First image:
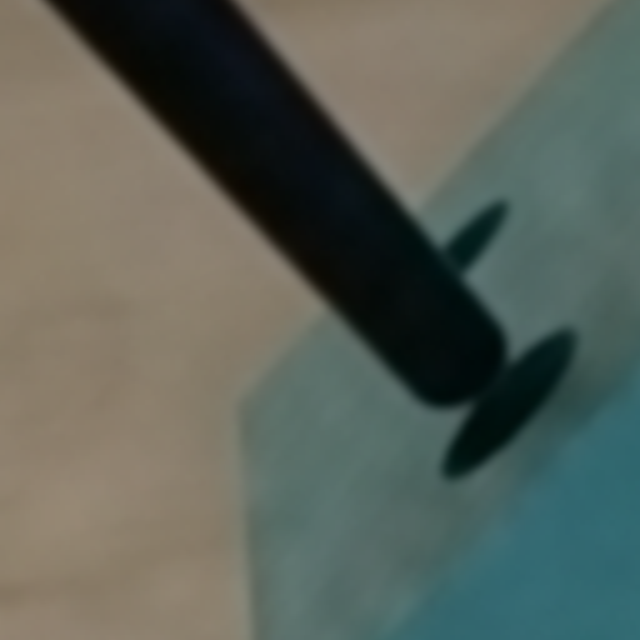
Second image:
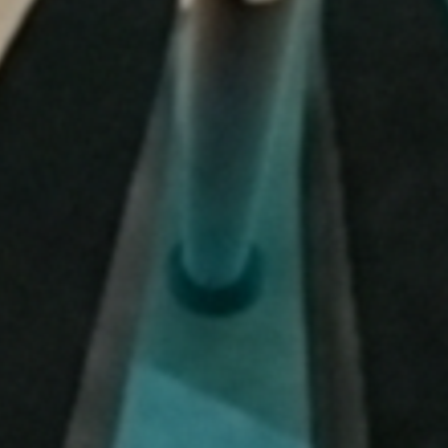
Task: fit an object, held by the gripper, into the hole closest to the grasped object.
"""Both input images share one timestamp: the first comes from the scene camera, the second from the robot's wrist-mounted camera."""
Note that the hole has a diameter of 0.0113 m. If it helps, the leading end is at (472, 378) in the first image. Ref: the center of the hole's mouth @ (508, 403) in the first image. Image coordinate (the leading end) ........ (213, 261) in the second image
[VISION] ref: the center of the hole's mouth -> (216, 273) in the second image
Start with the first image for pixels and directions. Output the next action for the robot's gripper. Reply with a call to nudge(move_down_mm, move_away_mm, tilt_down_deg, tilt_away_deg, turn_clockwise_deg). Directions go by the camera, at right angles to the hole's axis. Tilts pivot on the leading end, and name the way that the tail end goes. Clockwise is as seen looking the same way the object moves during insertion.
nudge(-0.3, 0.4, 7, 20, 0)
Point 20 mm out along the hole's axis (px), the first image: (230, 164)
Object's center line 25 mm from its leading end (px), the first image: (193, 59)
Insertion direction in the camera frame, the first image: [0.69, 0.61, 0.40]
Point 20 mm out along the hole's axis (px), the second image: (225, 156)
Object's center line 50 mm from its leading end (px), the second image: (232, 108)
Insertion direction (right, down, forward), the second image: [-0.09, 0.59, 0.80]
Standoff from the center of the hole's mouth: 3 mm
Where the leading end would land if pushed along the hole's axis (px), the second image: (212, 275)
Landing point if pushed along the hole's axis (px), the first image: (507, 408)
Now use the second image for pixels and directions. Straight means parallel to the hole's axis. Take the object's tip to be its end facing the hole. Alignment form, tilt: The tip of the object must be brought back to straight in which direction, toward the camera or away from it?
The tip must be brought back 21° toward the camera.
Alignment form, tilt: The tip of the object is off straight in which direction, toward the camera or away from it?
The tip is off straight by 21° away from the camera.
